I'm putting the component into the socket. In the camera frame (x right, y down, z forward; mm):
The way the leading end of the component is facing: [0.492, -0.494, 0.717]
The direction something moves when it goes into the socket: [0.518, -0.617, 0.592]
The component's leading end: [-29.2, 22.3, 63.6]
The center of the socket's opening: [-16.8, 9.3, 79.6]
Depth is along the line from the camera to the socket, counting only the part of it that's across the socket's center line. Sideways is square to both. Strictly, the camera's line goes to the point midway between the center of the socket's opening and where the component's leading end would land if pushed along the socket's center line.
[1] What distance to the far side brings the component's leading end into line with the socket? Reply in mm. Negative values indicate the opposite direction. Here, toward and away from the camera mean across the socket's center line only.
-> +2.2
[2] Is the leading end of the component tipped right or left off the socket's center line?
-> Right
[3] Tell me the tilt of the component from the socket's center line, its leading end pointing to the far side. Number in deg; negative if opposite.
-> +9.2
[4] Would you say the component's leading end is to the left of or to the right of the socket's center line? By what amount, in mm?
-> Left, 1.3 mm
